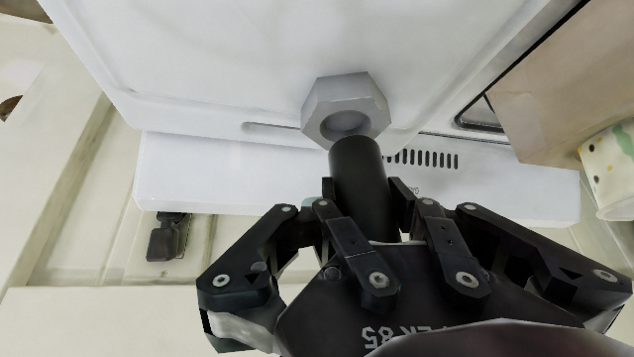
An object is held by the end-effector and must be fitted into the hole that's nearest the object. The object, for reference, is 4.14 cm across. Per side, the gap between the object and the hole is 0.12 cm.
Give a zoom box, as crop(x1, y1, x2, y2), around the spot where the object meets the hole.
crop(230, 60, 480, 310)
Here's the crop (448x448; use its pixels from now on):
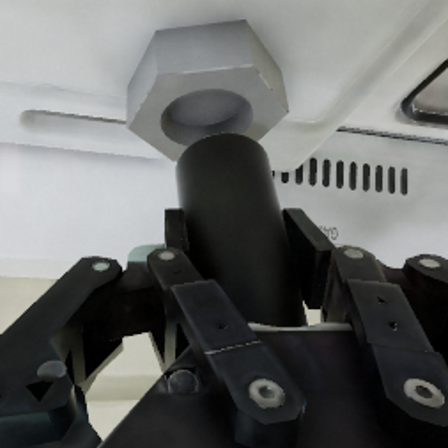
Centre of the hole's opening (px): [206, 121]
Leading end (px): [221, 168]
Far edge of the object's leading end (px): [224, 199]
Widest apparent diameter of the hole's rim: 94 px
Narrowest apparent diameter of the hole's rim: 57 px
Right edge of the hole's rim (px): [253, 115]
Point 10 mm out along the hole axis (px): [208, 138]
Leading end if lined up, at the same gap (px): [210, 169]
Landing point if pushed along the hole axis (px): [216, 119]
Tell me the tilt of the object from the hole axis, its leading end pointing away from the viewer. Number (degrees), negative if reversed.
16
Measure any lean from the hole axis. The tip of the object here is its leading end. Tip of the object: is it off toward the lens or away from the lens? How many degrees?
Away from the lens, 16°
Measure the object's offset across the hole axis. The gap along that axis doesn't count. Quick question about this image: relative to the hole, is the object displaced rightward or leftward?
It's displaced rightward.
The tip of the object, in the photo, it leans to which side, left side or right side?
left
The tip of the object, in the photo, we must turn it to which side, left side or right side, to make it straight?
right
